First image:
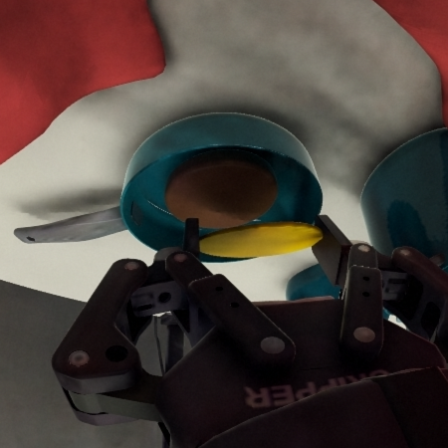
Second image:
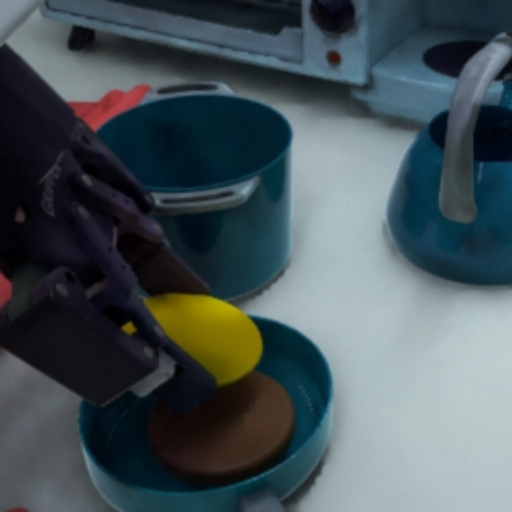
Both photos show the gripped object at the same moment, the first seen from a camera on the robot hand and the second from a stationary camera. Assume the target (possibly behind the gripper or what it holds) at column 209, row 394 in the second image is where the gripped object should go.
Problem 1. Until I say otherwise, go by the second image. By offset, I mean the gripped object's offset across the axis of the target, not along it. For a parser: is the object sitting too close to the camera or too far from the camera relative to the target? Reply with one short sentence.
It is too far from the camera.
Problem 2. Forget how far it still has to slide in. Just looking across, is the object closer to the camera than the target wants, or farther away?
farther away
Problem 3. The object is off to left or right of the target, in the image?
Left
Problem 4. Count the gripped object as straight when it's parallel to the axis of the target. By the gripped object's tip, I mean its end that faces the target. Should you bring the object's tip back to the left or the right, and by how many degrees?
The right, 15°
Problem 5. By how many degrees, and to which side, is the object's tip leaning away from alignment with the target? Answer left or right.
15 degrees, left
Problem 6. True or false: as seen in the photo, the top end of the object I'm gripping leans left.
False
